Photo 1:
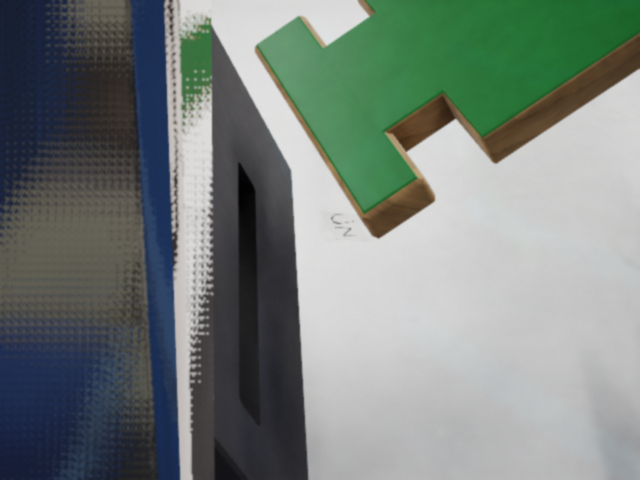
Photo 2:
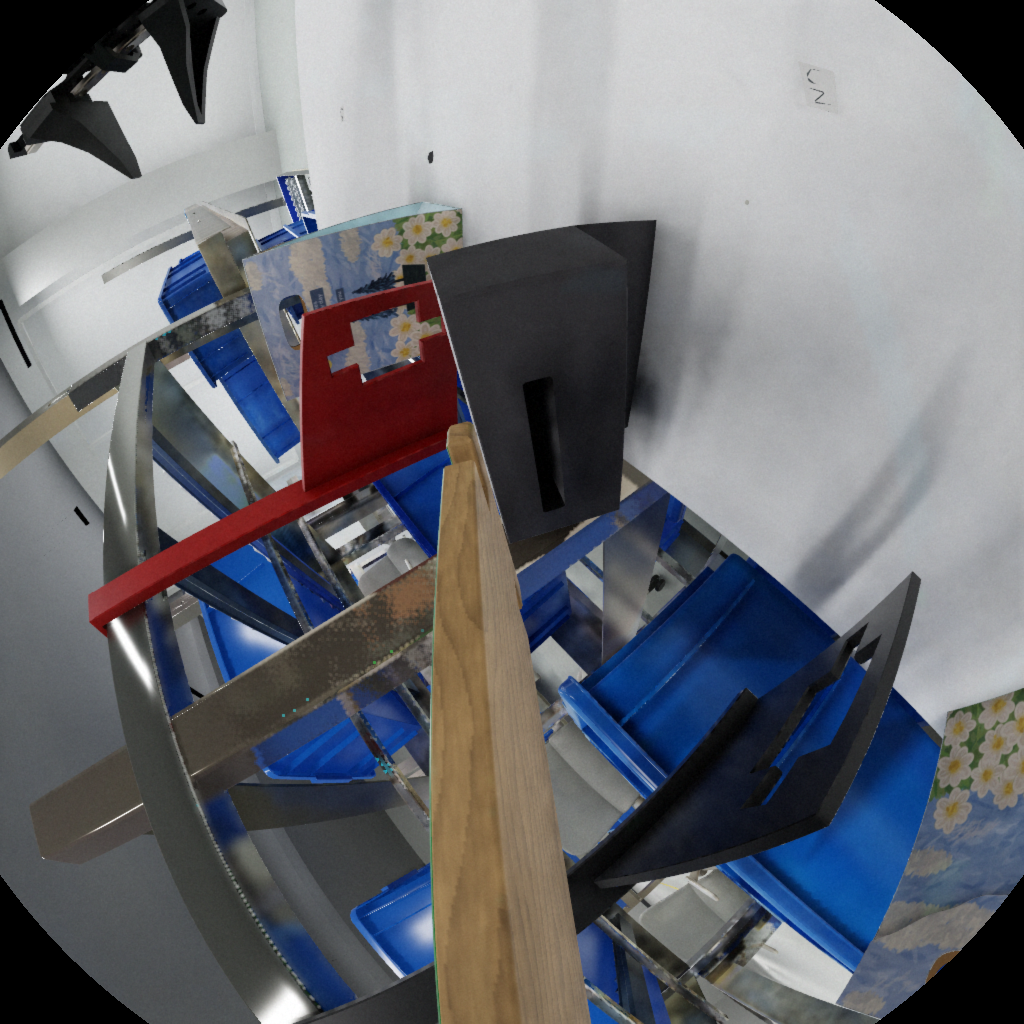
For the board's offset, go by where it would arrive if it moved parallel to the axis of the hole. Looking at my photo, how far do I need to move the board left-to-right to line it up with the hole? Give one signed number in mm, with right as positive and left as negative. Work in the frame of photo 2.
+28.1 mm
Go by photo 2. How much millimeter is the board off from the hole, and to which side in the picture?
28.1 mm to the left
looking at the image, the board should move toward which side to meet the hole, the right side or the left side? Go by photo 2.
the right side
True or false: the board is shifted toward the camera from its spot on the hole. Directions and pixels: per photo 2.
True
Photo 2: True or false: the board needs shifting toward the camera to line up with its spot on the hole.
False
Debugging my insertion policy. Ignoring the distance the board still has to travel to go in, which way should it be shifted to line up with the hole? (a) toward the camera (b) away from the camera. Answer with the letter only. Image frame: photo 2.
b
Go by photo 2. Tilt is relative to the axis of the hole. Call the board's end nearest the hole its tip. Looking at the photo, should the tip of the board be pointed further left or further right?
It should be pointed further left.
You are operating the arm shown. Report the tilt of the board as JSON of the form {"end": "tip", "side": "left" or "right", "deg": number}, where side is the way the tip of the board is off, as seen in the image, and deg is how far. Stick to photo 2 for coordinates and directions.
{"end": "tip", "side": "right", "deg": 4}
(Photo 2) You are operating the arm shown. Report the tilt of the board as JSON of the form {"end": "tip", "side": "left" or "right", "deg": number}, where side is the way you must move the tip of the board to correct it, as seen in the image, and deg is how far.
{"end": "tip", "side": "left", "deg": 4}
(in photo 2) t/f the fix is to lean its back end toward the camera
false
